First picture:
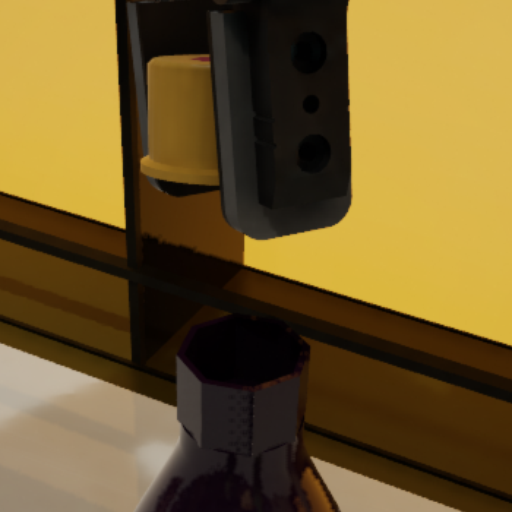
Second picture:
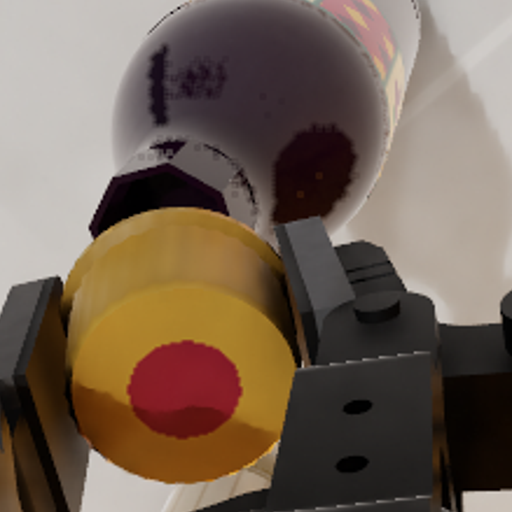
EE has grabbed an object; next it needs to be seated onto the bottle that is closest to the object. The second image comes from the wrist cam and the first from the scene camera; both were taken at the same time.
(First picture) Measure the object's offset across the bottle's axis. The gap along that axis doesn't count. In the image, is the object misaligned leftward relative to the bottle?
Yes
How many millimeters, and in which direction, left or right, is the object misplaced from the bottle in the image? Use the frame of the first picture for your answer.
3.4 mm, left
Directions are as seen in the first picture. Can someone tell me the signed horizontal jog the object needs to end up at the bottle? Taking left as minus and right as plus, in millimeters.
+3.4 mm
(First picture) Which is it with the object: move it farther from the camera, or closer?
Move it closer to the camera, 11.0 mm.
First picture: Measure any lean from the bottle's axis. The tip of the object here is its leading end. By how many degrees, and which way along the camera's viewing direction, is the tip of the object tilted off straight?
17° toward the camera
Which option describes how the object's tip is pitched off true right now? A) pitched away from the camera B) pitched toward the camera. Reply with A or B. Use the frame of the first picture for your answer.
B
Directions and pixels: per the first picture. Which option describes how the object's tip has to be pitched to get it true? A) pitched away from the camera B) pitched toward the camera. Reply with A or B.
A
